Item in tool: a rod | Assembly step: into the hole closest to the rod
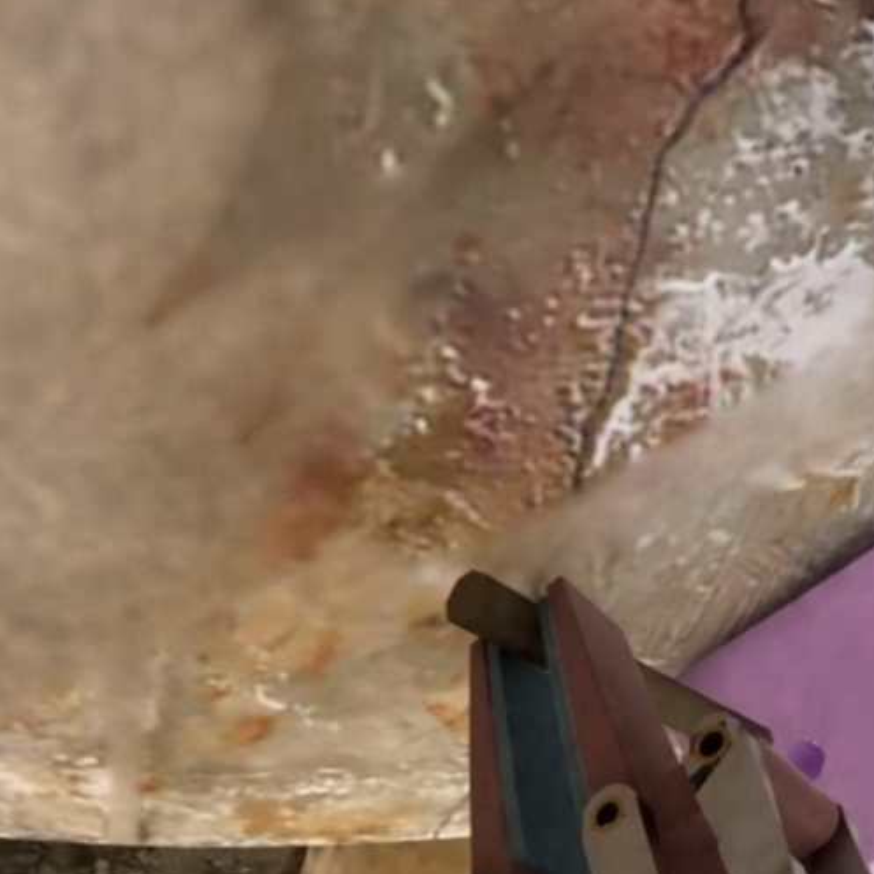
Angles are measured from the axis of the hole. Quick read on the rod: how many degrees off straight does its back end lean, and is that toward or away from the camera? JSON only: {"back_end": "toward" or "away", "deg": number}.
{"back_end": "toward", "deg": 4}

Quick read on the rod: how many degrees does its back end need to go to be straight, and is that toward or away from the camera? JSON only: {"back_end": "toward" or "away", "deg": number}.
{"back_end": "away", "deg": 4}
